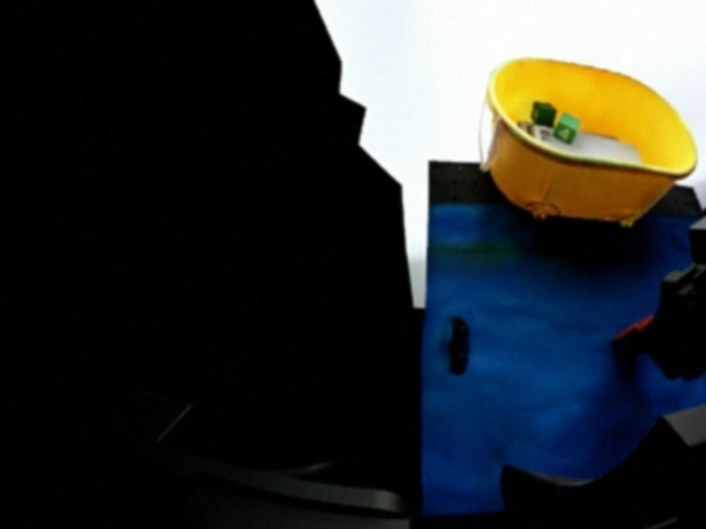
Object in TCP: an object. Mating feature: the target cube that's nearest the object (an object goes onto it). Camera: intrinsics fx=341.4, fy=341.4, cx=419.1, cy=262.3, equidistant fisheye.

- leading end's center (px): (637, 340)
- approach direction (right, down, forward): [0.00, 0.44, 0.90]
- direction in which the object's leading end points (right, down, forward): [0.05, 0.49, 0.87]
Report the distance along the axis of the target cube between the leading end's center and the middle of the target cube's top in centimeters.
Hard to tell at this size: roughly 0 to 4 cm. A closer look would settle it.
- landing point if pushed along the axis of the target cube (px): (635, 341)
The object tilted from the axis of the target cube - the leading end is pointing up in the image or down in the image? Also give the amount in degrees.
down, 4°
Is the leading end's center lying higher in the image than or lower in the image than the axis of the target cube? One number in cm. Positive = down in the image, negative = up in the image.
+0.1
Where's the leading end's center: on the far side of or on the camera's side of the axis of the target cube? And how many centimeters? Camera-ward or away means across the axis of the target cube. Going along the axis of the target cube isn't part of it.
Can't tell exactly from this view: probably between 0.9 cm to the camera's side and 0.2 cm to the far side. A closer look or another angle would help.
